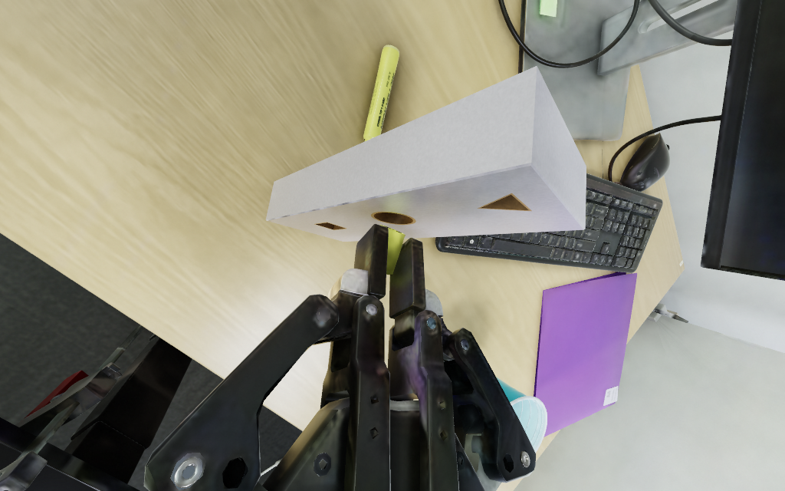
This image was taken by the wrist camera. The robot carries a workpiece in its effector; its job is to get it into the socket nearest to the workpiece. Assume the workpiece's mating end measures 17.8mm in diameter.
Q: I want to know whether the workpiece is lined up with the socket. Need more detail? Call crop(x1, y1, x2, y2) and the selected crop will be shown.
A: crop(340, 180, 440, 280)
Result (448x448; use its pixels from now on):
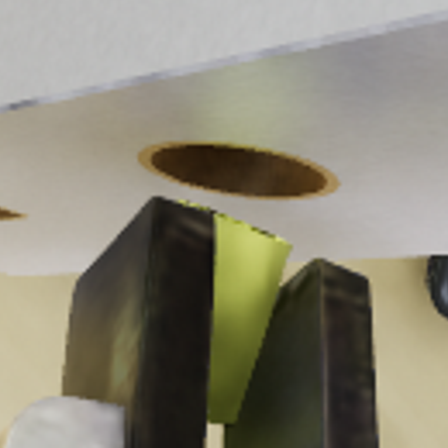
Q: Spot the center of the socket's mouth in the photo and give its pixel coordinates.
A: (238, 172)
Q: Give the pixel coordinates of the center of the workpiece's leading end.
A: (235, 221)
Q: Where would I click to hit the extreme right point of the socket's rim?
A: (326, 184)
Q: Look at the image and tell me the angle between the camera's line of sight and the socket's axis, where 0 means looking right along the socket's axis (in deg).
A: 75 degrees
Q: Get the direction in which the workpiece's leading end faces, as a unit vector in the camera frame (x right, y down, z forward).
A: [0.37, -0.92, -0.10]
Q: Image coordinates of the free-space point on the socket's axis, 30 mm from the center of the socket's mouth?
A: (204, 415)
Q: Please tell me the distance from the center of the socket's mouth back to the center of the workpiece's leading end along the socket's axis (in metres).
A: 0.0070 m
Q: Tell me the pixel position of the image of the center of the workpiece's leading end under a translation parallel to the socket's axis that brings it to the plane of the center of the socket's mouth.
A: (243, 163)
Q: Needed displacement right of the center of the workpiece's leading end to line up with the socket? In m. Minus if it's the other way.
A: -0.0005
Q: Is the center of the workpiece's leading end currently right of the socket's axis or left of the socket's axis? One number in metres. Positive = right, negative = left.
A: 0.0005
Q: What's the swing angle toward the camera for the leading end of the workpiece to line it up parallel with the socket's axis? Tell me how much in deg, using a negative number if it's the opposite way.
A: -15
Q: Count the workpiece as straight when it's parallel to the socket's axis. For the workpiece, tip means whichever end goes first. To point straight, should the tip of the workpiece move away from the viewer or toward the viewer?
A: away
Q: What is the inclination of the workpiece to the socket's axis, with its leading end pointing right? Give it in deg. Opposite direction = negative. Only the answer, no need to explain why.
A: 14
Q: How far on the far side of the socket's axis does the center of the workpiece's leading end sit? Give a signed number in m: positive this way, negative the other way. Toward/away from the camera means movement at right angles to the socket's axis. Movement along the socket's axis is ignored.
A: -0.0043
